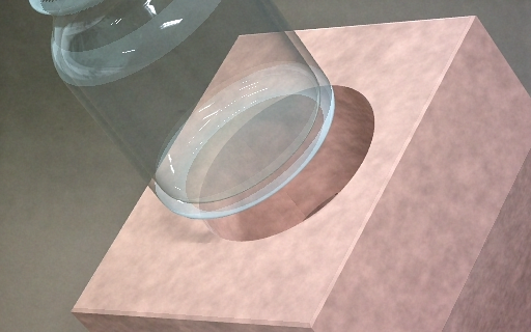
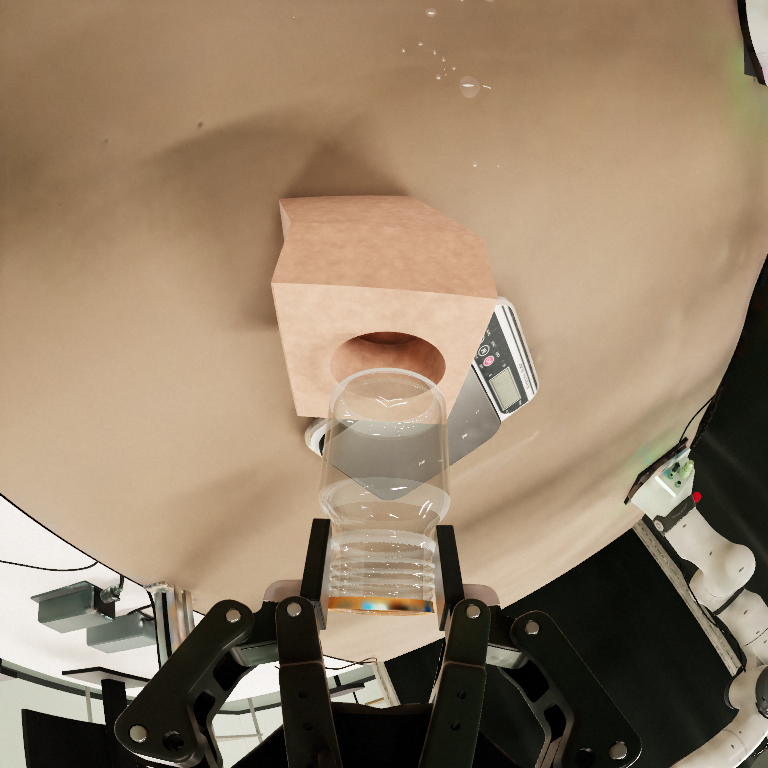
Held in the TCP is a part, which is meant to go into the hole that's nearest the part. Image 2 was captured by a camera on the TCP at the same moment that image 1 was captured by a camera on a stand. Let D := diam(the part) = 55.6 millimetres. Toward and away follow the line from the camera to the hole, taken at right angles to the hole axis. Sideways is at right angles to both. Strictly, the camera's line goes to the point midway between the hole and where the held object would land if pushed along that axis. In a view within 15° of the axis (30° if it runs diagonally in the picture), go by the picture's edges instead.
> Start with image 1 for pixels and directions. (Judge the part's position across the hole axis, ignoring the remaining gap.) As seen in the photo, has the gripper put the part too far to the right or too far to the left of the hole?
It has put it too far to the left.
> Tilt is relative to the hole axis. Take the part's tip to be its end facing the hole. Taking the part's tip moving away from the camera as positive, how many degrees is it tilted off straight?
-3°
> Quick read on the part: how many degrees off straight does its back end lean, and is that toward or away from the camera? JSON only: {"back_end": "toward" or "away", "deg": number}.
{"back_end": "away", "deg": 3}
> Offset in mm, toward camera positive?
4.9 mm
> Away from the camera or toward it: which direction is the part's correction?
Away from the camera.
